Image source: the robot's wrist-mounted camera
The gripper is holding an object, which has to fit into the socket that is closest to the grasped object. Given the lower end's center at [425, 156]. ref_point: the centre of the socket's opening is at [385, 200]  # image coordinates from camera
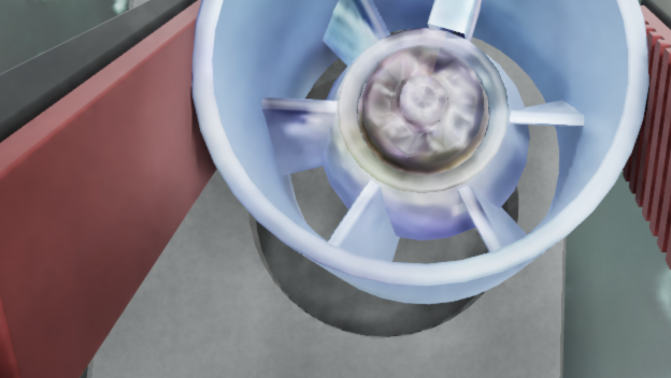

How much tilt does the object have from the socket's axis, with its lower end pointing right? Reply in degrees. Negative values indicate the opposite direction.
+5
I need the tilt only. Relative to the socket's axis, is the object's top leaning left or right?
Left
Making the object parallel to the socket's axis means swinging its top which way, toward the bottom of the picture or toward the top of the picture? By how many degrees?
1 degree down
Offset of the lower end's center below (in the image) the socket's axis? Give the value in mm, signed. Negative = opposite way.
-3.9
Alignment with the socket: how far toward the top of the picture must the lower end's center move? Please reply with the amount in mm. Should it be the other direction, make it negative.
-3.9
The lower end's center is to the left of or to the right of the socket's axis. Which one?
Right
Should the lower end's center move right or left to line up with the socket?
Left
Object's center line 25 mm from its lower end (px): [423, 120]
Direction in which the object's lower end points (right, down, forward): [-0.02, 0.17, 0.99]
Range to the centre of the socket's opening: 18.4 cm
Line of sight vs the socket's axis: 9 degrees
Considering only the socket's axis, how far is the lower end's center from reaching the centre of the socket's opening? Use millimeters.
Hard to tell from nearly end-on: about 26 to 46 mm. A side view would help.
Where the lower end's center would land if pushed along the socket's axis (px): [414, 183]
